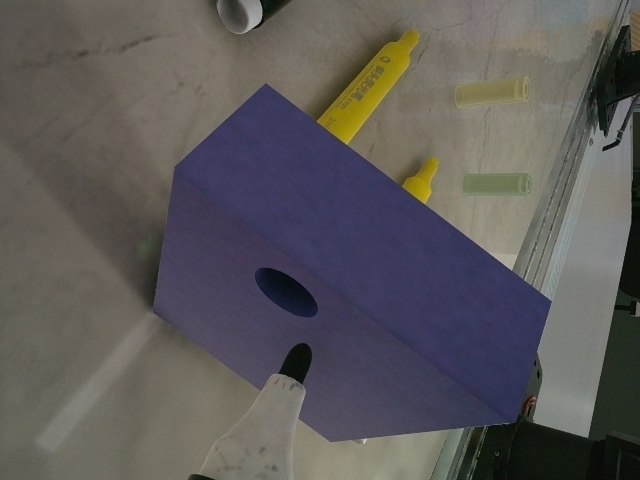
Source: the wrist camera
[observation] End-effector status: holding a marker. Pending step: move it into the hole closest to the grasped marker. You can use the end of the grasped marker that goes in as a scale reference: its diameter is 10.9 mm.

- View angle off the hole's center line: 66°
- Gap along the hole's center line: 4.6 mm
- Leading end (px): (305, 344)
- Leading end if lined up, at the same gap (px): (271, 313)
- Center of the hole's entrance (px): (285, 293)
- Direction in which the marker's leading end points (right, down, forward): [0.36, -0.72, 0.59]
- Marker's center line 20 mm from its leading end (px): (256, 456)

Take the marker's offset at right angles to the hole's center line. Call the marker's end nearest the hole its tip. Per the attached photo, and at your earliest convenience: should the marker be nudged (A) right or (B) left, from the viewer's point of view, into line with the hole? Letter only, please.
B

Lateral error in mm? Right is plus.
8.0 mm

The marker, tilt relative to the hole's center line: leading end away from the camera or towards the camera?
Away

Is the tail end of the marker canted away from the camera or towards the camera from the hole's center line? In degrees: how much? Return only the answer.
Towards, 4°
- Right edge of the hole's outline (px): (316, 314)

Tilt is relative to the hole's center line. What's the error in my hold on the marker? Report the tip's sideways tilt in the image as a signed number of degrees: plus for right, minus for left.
-7°
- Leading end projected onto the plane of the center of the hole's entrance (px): (318, 323)

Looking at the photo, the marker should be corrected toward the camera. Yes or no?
Yes

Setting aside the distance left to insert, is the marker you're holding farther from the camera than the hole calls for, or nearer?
Farther
